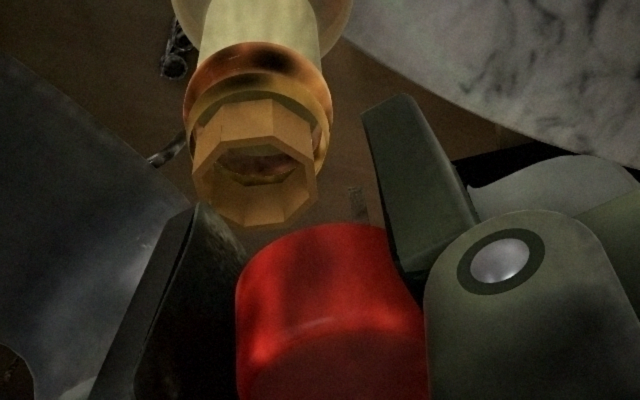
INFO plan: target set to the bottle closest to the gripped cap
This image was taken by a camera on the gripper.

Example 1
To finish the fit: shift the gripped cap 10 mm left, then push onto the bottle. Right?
Yes. It's already straight, so go ahead.
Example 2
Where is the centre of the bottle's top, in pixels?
x=256, y=187
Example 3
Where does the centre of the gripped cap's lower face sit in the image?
x=334, y=293
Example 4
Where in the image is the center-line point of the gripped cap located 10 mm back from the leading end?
x=346, y=362
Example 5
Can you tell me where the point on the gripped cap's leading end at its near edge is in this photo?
x=335, y=221
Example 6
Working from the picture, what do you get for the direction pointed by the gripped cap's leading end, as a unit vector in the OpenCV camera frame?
[-0.11, -0.66, 0.74]
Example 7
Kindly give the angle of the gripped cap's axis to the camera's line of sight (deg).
51 degrees
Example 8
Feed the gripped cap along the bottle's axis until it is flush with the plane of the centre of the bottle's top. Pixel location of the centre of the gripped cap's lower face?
x=320, y=178
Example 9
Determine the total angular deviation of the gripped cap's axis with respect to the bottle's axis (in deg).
2 degrees
